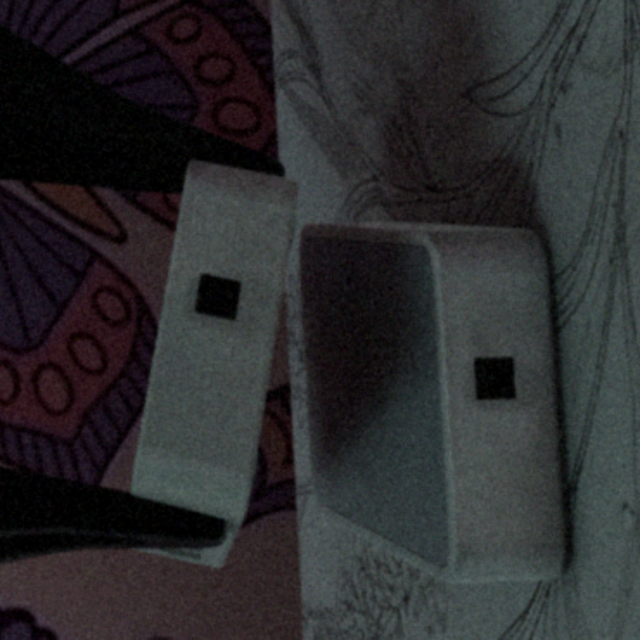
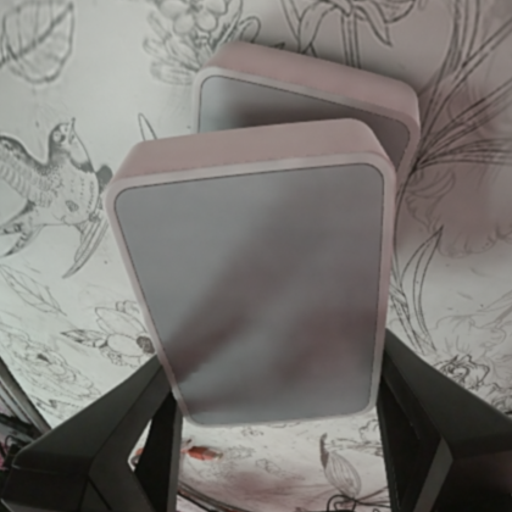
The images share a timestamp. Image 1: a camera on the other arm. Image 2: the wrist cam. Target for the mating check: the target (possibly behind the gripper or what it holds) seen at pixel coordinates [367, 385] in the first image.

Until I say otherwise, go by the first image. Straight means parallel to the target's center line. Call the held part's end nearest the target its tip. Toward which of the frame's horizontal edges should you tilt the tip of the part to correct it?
Toward the top edge

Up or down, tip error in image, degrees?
Down 14°

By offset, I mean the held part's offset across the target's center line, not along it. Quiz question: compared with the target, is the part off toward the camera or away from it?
Toward it

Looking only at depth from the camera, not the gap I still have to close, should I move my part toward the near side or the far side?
Toward the far side.

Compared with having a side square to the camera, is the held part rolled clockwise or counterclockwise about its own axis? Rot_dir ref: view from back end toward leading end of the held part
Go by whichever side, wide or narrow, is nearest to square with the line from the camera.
counterclockwise

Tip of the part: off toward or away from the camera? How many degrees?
Toward, 12°

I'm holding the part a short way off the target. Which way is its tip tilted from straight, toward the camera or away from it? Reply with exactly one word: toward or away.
toward

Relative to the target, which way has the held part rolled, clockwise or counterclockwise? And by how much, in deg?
15° counterclockwise
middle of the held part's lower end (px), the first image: (261, 387)
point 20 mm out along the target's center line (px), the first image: (273, 388)
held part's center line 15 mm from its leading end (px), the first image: (190, 372)
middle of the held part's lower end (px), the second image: (265, 276)
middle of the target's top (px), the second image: (281, 216)
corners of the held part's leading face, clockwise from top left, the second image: (120, 142), (374, 114), (365, 366), (193, 381)
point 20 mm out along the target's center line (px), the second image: (267, 259)
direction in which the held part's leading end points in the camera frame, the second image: [-0.03, -0.57, 0.82]
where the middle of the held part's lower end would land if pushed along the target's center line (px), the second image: (280, 225)
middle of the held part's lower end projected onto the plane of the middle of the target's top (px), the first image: (373, 384)
